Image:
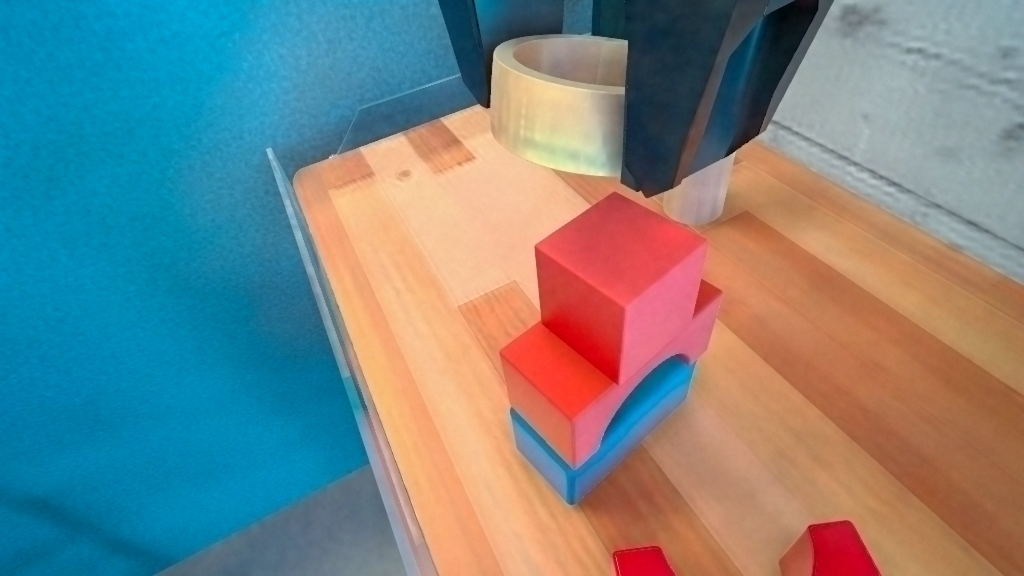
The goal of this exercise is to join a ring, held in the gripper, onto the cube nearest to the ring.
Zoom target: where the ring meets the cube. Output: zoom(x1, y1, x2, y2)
zoom(340, 80, 790, 530)
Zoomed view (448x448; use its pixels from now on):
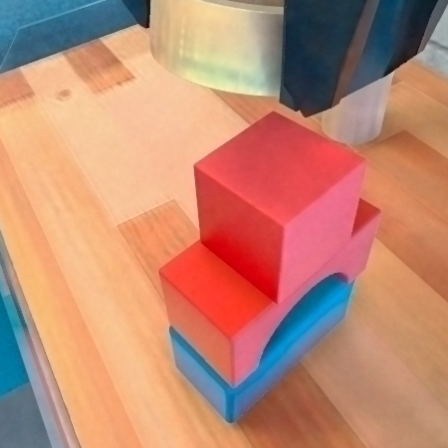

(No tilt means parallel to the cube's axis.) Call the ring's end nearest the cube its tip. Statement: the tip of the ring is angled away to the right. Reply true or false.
false

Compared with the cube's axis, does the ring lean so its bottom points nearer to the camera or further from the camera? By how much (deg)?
nearer, 10°

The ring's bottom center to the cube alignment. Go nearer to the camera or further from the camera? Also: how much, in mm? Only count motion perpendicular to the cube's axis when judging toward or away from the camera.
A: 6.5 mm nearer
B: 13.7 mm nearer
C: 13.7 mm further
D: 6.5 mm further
A

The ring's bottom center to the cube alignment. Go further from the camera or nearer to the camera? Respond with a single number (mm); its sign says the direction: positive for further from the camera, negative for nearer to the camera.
-6.5

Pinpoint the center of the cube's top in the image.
[278, 160]

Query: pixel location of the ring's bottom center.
[245, 53]

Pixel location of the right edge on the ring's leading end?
[342, 65]

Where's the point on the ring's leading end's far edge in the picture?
[245, 22]

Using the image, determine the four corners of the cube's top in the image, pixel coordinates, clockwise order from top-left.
[191, 163], [273, 107], [370, 157], [284, 227]

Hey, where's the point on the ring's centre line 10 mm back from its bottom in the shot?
[253, 4]

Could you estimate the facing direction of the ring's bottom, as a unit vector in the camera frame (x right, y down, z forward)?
[-0.07, 0.78, 0.62]

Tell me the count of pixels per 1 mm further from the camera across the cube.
2.8

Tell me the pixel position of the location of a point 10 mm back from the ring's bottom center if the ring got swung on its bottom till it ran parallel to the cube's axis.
[244, 8]

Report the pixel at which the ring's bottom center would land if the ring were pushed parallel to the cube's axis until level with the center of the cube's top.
[246, 143]
